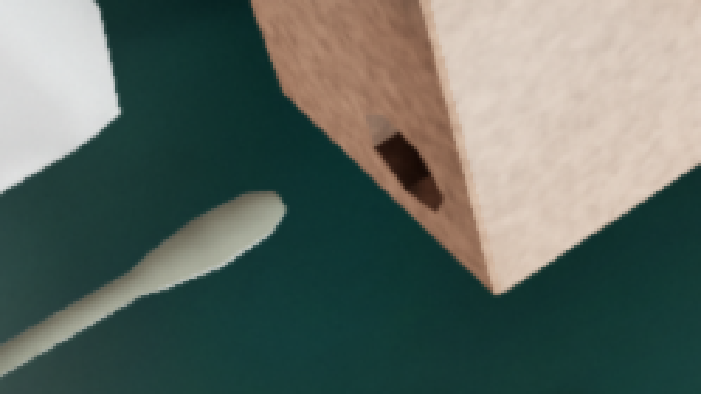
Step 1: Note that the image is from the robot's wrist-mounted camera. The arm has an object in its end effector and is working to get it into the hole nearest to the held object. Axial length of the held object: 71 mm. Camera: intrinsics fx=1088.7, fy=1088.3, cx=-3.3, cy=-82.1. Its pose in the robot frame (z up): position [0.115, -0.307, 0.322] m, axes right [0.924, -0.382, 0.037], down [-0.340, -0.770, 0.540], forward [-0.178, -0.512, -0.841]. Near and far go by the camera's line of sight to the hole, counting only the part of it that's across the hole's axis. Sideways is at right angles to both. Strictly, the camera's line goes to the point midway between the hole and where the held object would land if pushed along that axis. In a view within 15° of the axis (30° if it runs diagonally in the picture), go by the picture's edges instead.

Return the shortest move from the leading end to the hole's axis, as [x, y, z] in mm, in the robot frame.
[0.2, -3.6, 0.4]
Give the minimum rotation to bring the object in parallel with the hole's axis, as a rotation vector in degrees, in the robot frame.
[0, 2, 1]
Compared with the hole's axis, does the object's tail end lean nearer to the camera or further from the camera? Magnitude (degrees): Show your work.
If it were straight, the object would be seen about 79° from end-on
It's seen about 80° from end-on
Its tail end leans 80 - 79 = 1° further from the camera, so its leading end points nearer to the camera
=> further, 1°
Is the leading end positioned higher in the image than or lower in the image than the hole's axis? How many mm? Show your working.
Leading end at [279, 201], hole at [403, 161]
Gap along the axis ≈ 11.7 mm
Pushed straight in, it lands at [391, 130]
Its miss has a component of 32.2 px toward the top of the picture
Scale that way ≈ 12.21 px/mm
Offset = 32.2 / 12.21 = 2.6 mm
=> higher, 2.6 mm
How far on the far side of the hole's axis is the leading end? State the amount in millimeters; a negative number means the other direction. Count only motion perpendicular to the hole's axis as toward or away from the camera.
-2.6
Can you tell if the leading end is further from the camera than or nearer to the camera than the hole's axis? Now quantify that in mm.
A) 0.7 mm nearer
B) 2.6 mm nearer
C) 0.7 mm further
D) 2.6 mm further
B
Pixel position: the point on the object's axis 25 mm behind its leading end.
[24, 347]
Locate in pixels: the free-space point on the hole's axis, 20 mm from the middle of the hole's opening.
[212, 282]
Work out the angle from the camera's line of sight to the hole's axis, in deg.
73°
